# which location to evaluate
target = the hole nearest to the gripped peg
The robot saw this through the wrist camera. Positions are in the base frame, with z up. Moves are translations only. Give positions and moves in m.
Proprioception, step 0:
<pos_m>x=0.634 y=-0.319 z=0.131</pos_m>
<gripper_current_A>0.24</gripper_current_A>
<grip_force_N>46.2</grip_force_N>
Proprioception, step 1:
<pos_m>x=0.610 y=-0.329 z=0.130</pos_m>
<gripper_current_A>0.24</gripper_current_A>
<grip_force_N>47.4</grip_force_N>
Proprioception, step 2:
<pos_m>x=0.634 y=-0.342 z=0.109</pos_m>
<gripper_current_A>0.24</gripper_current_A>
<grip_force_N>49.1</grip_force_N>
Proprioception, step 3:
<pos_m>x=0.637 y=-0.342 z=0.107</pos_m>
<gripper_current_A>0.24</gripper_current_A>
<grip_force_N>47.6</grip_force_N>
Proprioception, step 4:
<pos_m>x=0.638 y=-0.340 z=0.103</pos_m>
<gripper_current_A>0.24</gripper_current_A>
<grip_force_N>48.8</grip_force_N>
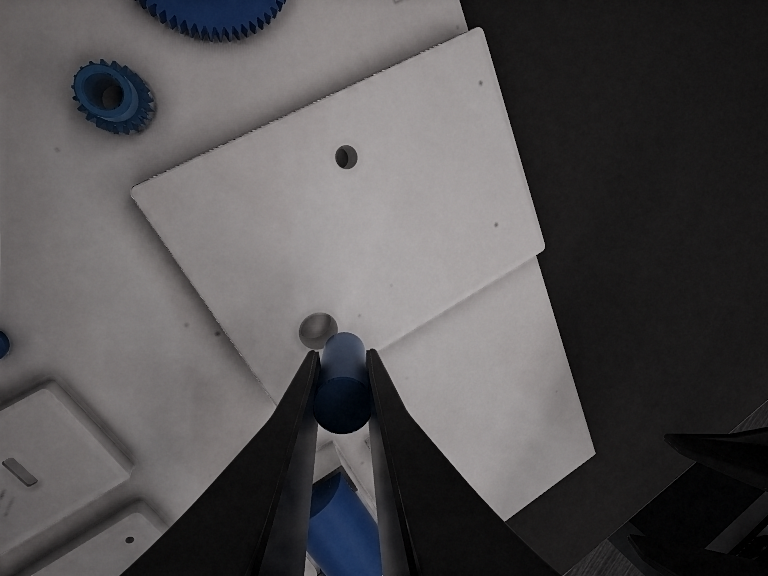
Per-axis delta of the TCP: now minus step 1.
x=0.028 y=-0.011 z=-0.027
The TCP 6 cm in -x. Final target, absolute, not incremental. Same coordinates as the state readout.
x=0.578 y=-0.340 z=0.103
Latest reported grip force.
48.8 N
